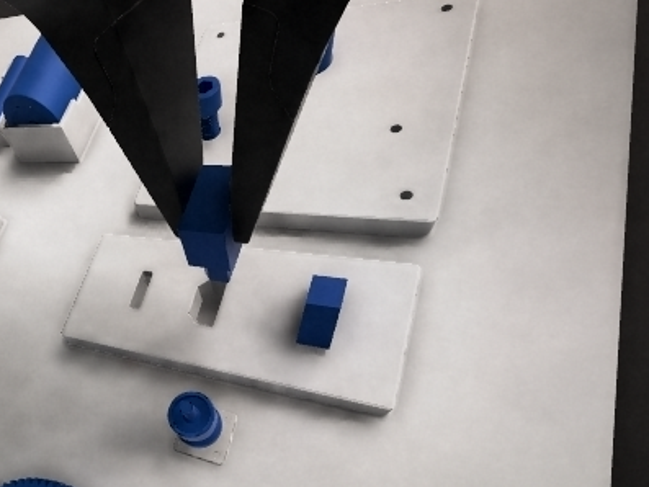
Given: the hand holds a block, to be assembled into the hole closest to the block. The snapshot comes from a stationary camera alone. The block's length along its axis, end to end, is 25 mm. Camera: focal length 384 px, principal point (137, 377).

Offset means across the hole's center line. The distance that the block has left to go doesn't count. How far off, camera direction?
1.7 mm too far from the camera.

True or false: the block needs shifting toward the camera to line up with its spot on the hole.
True

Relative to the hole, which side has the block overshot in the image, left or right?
Right
